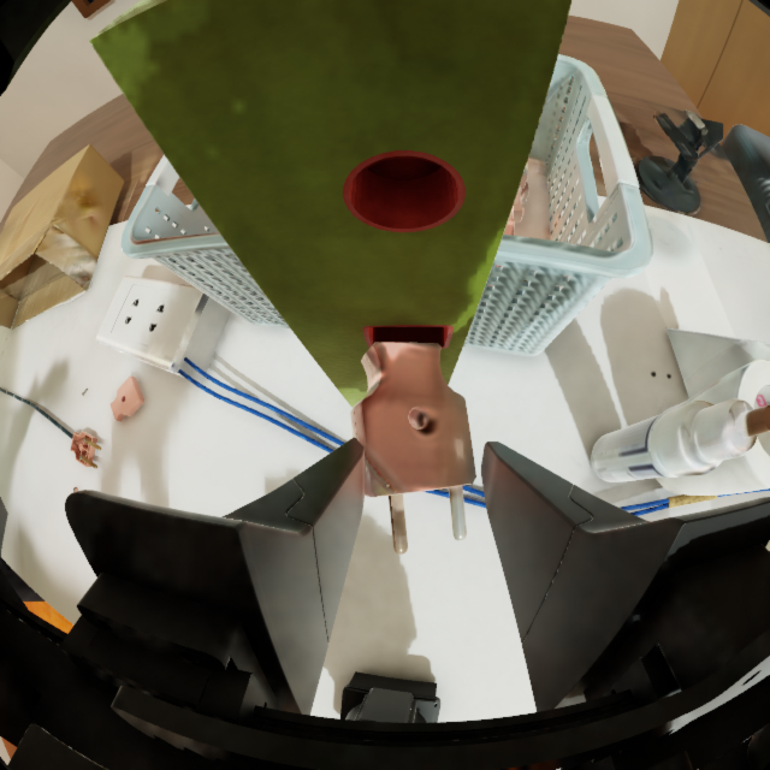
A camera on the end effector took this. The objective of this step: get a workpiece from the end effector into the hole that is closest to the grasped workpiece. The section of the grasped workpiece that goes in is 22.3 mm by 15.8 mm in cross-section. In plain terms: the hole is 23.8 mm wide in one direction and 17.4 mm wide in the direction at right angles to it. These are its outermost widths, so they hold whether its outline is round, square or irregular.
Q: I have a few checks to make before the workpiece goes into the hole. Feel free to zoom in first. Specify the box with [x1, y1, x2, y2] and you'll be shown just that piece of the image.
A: [190, 300, 520, 630]
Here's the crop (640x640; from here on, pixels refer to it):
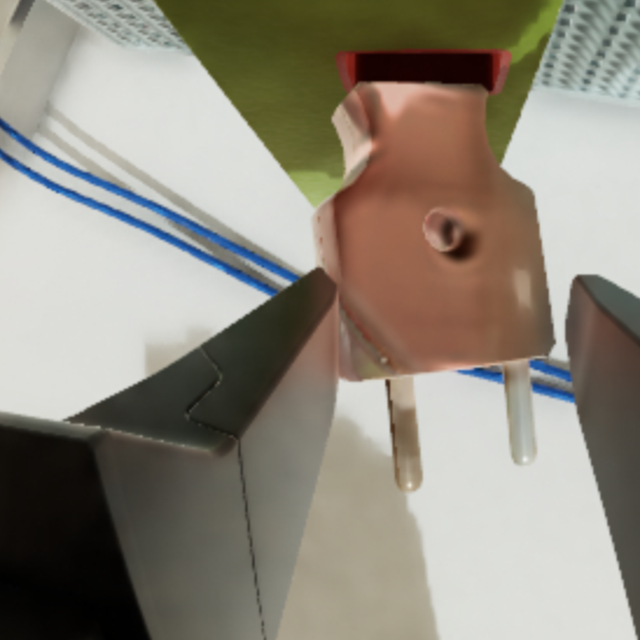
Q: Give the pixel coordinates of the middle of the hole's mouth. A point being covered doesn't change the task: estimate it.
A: [423, 74]
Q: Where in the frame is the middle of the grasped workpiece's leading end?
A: [406, 96]
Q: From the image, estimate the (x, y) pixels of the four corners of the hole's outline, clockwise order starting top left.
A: [342, 53], [503, 52], [493, 92], [353, 94]
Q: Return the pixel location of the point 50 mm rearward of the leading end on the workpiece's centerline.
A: [446, 421]
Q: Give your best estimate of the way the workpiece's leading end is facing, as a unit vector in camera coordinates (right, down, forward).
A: [-0.11, -0.96, 0.26]
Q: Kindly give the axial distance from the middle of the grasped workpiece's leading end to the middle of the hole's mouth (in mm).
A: 3.7 mm
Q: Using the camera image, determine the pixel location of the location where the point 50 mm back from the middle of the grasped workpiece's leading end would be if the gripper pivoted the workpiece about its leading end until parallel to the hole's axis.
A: [405, 424]
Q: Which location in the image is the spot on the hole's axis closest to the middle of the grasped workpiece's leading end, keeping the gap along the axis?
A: [423, 96]
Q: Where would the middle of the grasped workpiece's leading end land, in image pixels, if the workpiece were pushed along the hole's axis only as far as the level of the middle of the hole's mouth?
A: [406, 74]
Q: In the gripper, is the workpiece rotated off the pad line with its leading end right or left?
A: left
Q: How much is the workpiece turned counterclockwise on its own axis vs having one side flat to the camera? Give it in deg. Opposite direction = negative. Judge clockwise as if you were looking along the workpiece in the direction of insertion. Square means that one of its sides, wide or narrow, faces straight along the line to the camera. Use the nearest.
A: -21
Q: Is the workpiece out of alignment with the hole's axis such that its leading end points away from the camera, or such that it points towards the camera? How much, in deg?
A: 0 degrees
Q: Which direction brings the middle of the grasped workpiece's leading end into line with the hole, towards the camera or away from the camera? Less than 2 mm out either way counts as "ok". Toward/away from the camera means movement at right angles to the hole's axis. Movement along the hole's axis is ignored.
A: ok
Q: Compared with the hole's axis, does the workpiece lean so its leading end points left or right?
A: left
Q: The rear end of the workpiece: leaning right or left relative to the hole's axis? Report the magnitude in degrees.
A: right, 7 degrees
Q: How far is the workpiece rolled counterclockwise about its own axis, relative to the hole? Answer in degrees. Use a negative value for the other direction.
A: -20
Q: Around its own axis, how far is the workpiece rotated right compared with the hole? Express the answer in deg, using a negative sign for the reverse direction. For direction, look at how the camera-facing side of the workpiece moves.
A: 20
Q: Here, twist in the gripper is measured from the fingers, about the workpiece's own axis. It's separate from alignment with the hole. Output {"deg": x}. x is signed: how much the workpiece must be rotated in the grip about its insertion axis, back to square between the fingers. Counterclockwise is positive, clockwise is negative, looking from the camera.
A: {"deg": 17}
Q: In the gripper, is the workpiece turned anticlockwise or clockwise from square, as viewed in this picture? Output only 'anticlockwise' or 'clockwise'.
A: clockwise
